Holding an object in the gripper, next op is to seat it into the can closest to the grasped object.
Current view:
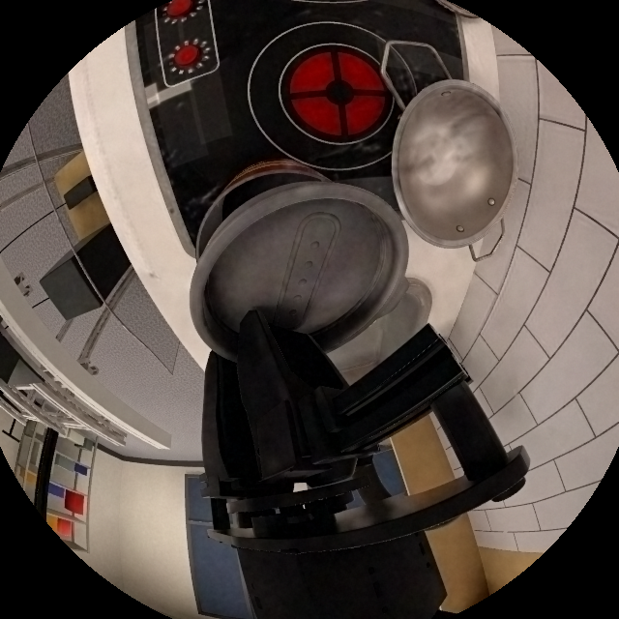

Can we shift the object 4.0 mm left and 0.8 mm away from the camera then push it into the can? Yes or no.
No. Swing the object's tail end 10° left and 8° toward the camera, pivoting on its leading end. Then make that move, and slide it straight in.
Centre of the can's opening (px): (284, 259)
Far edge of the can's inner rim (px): (298, 320)
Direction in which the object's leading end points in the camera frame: [-0.36, -0.70, 0.61]
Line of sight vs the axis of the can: 29°
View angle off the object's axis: 45°
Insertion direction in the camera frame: [-0.17, -0.66, 0.74]
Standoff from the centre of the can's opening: 15.6 mm
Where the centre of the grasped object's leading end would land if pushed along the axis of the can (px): (294, 255)
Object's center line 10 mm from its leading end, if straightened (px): (305, 299)
